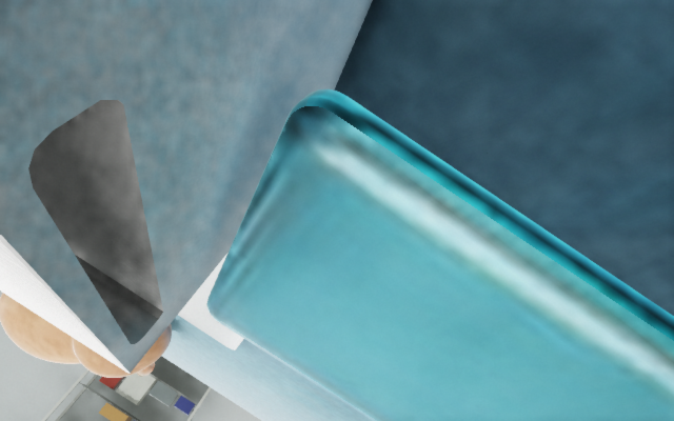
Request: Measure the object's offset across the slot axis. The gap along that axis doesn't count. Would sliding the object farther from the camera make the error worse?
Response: Yes
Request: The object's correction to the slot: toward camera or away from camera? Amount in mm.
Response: Toward camera, 15 mm.
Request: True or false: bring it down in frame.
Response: True
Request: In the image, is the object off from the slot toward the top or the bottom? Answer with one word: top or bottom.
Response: top
